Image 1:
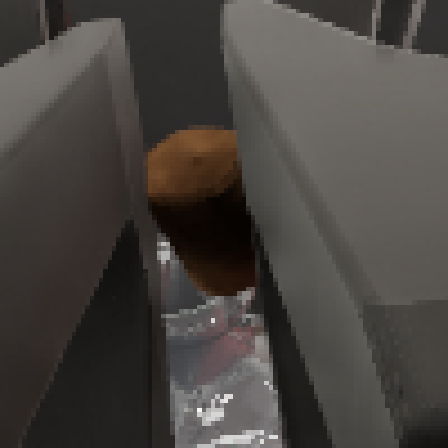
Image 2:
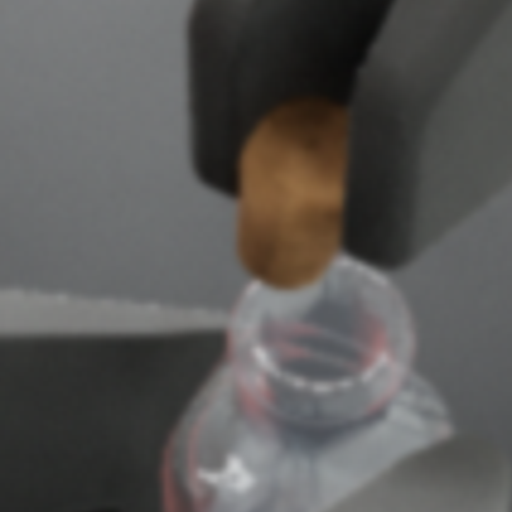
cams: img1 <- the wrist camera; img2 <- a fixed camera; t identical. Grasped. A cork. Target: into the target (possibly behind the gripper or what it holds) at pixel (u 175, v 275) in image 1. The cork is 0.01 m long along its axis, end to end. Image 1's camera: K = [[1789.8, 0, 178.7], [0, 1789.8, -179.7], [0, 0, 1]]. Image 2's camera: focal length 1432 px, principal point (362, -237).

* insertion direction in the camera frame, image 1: [0.10, 0.90, 0.43]
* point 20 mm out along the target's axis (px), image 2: (339, 55)
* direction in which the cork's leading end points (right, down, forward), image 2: [-0.26, 0.79, 0.56]
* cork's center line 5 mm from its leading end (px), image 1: (212, 218)
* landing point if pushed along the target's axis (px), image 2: (278, 269)
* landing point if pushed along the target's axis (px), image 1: (236, 287)
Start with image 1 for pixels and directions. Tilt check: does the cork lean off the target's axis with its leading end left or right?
right
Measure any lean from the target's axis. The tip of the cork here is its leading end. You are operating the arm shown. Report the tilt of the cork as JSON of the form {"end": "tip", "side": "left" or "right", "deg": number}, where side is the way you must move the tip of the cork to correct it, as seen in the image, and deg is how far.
{"end": "tip", "side": "left", "deg": 12.5}
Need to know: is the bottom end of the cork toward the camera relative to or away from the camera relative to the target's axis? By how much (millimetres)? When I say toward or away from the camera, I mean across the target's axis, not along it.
toward, 2.0 mm
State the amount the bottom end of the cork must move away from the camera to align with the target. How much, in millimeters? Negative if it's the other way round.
2.0
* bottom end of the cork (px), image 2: (279, 256)
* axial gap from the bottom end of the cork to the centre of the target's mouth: 1.1 mm
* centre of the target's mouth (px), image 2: (323, 323)
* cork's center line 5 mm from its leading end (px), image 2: (299, 202)
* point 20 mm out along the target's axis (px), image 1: (142, 21)
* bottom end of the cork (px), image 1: (235, 274)
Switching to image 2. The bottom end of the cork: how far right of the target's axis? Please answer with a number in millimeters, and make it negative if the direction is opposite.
-2.7
